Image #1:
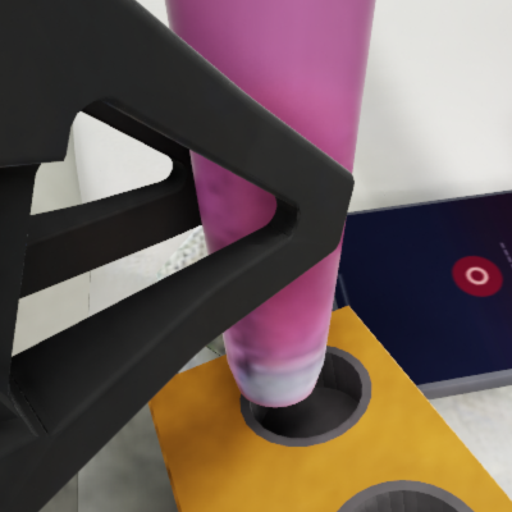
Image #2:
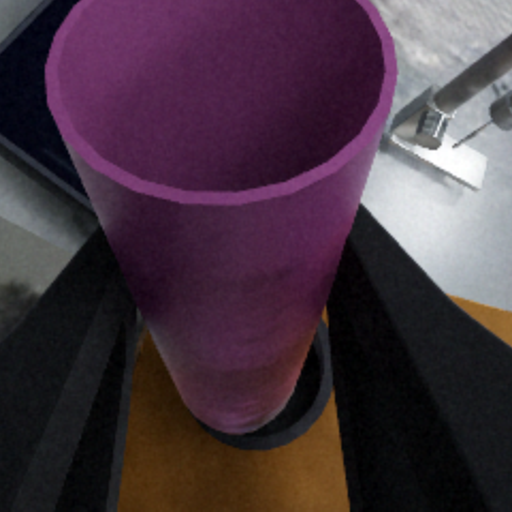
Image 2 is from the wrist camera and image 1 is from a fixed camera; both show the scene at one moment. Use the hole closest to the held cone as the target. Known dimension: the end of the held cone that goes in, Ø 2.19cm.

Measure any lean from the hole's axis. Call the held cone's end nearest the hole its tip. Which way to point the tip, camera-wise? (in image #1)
Away from the camera.

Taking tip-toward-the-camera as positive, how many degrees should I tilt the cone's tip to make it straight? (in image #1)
-4 degrees

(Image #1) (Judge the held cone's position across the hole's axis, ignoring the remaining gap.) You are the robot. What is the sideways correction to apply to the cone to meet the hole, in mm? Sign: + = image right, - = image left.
+5.7 mm

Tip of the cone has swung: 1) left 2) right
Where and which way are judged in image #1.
1
